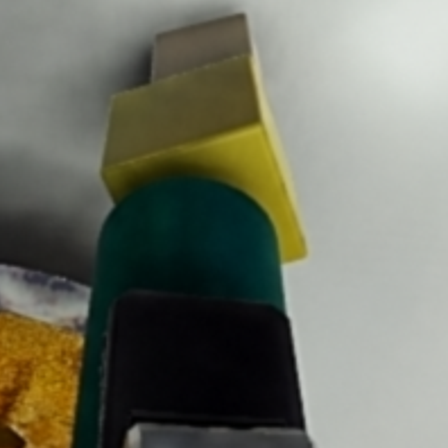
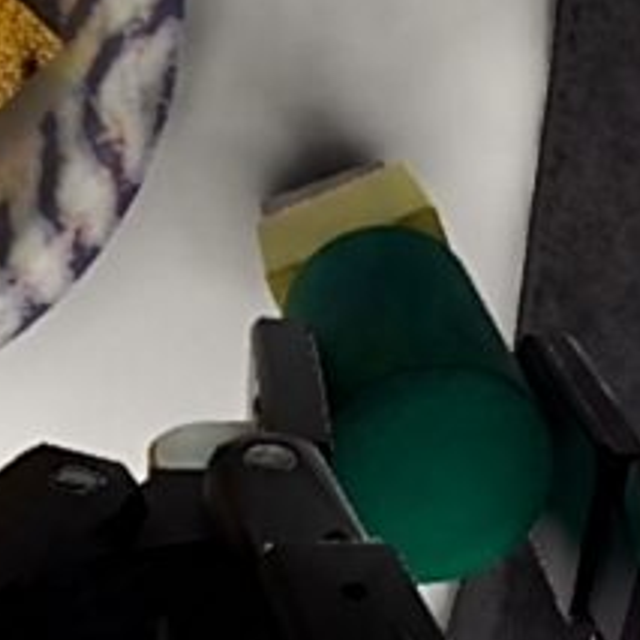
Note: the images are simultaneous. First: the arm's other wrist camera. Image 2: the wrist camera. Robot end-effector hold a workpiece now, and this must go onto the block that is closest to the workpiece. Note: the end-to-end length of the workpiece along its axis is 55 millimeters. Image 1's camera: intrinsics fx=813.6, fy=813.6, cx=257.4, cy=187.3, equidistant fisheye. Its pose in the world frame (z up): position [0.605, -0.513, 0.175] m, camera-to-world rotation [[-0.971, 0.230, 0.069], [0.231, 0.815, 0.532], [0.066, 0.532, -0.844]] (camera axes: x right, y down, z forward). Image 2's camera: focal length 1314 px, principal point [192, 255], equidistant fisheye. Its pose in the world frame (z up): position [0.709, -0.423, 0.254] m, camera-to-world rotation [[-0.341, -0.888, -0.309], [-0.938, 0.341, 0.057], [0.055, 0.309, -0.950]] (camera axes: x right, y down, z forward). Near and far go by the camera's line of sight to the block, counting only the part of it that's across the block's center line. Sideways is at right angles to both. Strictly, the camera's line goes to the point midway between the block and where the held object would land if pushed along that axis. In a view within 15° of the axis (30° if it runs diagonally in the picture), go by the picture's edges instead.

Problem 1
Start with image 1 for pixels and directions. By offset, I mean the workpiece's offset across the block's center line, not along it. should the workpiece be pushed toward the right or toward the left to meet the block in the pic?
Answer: toward the right
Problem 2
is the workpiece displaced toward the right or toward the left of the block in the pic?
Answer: toward the left
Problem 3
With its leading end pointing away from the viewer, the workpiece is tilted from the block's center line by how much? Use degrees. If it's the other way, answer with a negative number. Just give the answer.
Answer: -3.8
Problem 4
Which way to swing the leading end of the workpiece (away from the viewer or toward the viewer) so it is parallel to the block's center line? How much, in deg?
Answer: 3.8° away
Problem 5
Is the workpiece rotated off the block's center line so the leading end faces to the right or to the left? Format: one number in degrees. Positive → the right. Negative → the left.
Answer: -0.8
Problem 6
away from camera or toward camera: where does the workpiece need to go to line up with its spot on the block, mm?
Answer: toward camera, 1.5 mm
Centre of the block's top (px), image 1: [207, 218]
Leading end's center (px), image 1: [188, 248]
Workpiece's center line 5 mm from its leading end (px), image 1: [188, 268]
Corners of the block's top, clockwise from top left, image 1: [97, 171], [266, 123], [309, 260], [156, 300]
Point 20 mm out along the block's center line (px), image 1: [209, 291]
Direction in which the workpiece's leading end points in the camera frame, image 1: [-0.08, -0.59, 0.81]
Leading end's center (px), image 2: [379, 315]
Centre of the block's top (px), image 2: [381, 318]
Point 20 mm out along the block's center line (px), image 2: [406, 366]
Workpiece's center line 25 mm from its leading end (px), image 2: [401, 382]
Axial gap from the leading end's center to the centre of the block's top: 7.0 mm
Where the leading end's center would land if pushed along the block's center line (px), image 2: [371, 300]
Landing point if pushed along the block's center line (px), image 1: [188, 225]
